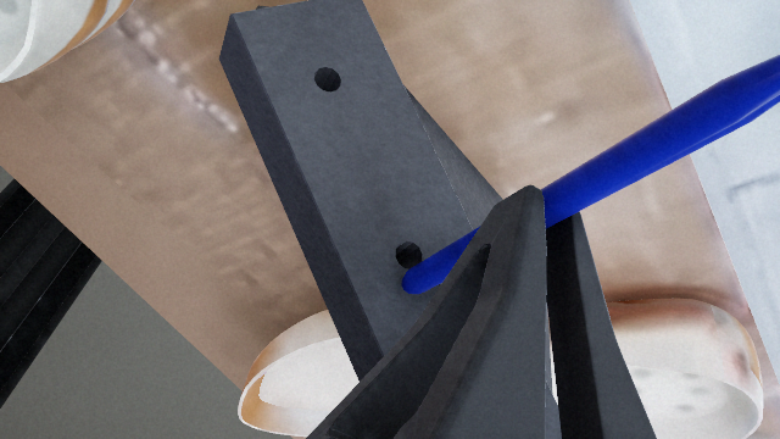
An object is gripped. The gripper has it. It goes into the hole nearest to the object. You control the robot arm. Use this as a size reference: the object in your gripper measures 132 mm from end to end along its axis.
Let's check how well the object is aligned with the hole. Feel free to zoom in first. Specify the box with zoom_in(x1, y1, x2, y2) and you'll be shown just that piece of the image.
zoom_in(350, 230, 500, 380)
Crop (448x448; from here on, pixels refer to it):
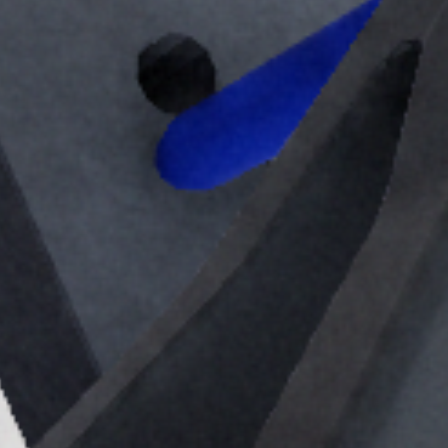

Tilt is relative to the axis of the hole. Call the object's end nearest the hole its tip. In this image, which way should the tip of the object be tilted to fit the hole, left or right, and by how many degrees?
Right, 4 degrees
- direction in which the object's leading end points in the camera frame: [-0.42, 0.33, 0.84]
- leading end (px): [181, 160]

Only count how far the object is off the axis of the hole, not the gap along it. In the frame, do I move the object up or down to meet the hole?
up

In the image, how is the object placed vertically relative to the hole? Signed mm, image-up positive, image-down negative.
-9.2 mm
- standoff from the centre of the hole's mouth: 1.0 mm
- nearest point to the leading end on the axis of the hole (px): [180, 71]
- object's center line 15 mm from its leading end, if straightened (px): [243, 122]

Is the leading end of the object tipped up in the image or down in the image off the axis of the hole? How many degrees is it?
1° down
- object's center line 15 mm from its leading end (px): [253, 119]
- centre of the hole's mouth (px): [177, 74]
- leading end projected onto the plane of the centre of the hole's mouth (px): [177, 162]
